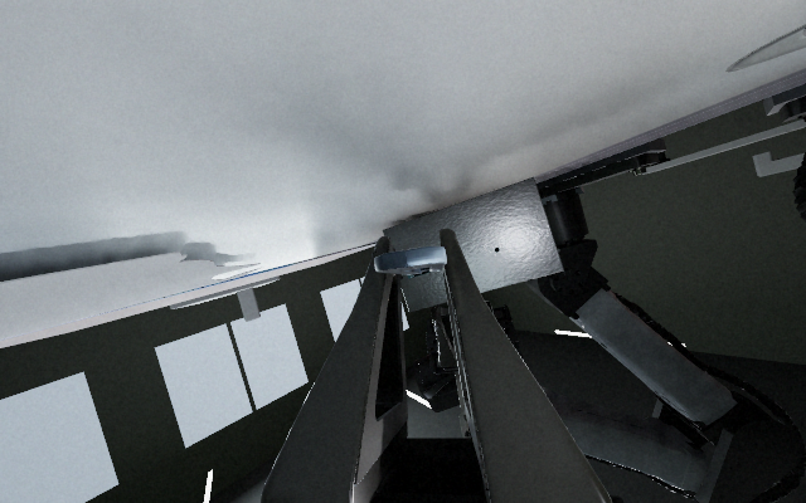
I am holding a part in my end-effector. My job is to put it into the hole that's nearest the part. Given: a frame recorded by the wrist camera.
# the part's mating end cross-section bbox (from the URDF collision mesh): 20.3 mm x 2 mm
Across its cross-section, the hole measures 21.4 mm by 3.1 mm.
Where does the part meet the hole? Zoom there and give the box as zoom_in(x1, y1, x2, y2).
zoom_in(340, 190, 470, 320)
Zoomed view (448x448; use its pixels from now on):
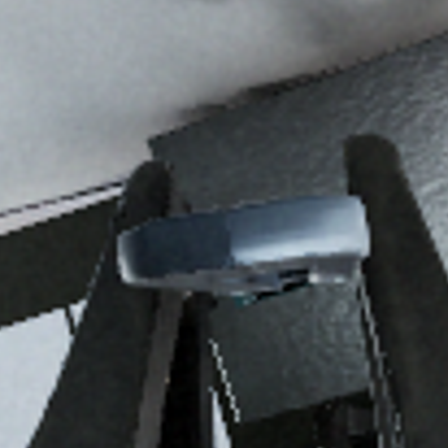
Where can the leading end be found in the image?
(304, 277)
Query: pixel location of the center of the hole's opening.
(284, 285)
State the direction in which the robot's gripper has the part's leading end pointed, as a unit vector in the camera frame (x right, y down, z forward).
[0.15, 0.10, 0.98]
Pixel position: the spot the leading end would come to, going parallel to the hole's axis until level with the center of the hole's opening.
(314, 263)
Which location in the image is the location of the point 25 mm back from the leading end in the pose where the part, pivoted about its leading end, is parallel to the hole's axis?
(291, 298)
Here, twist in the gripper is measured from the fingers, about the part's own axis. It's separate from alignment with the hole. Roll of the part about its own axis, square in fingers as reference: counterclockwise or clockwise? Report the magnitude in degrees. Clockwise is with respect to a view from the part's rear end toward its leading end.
3° counterclockwise
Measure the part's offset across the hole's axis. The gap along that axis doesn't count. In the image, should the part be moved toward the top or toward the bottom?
Bottom
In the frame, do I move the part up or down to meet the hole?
down
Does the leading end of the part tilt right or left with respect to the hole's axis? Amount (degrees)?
3° left
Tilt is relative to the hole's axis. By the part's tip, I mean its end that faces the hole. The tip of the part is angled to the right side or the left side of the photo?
It is angled to the left side.
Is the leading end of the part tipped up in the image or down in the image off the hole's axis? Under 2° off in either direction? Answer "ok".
Down
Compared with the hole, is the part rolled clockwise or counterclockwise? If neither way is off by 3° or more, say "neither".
Clockwise
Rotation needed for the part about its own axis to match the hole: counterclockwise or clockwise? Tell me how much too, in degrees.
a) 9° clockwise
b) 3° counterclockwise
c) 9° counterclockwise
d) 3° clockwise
c
